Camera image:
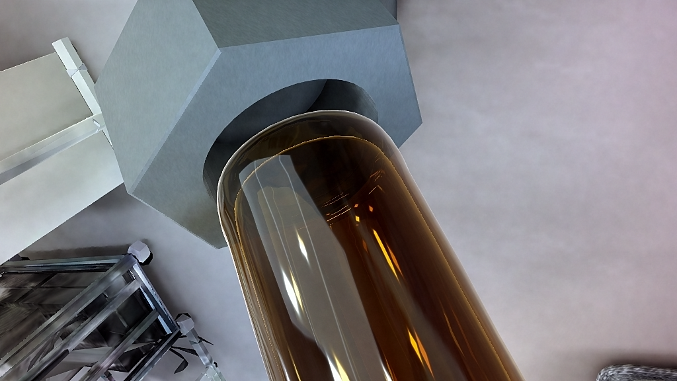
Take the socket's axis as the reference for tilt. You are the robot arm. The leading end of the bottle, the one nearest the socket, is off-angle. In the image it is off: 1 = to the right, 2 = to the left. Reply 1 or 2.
1

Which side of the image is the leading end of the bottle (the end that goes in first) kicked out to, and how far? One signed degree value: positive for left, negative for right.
-6°

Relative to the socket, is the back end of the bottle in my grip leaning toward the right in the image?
No
